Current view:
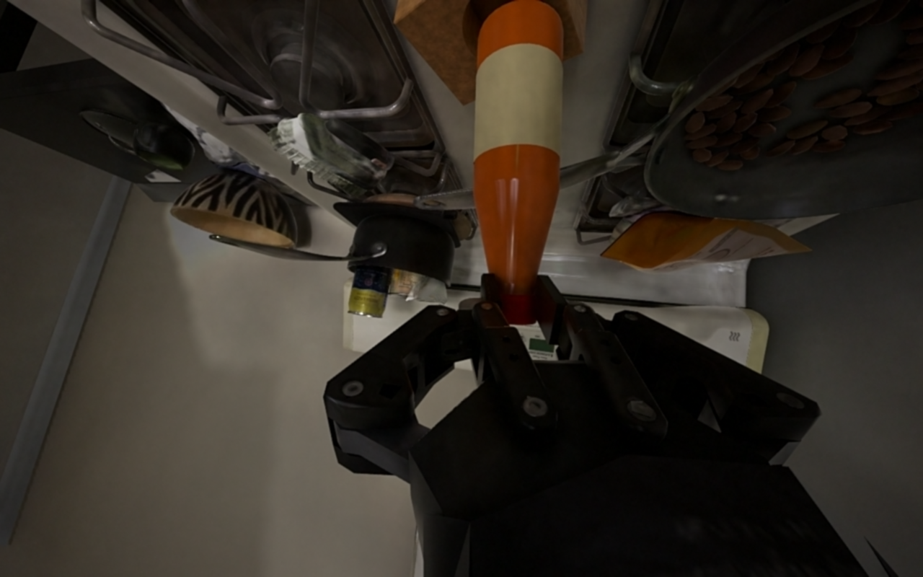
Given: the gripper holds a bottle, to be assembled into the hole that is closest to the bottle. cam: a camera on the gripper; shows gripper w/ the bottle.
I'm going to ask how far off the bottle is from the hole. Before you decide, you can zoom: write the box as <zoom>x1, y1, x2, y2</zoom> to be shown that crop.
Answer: <zoom>300, 0, 760, 460</zoom>
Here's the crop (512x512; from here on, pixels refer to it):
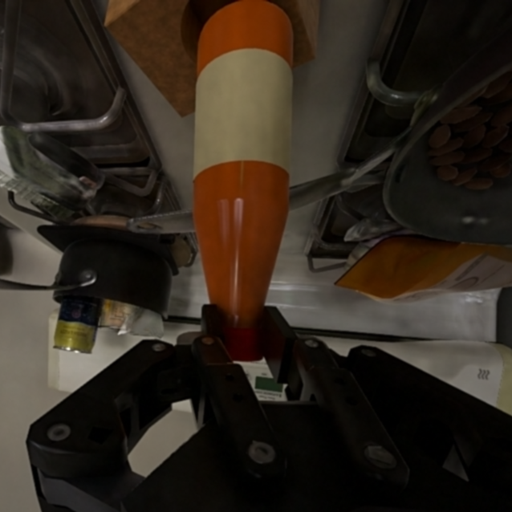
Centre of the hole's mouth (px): (227, 34)
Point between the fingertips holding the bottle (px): (236, 322)
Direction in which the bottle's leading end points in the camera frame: [0.03, -1.00, 0.02]
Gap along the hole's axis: 0.40 cm
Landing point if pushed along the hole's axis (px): (245, 33)
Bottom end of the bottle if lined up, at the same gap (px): (226, 40)
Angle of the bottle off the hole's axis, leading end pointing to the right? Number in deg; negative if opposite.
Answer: -6
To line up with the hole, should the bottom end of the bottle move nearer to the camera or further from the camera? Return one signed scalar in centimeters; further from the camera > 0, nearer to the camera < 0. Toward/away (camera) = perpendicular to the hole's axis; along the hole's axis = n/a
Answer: 0.11
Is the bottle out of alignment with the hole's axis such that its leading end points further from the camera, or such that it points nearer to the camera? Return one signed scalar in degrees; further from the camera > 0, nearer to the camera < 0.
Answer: -9
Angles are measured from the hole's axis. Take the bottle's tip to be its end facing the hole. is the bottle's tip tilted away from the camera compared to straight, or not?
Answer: no
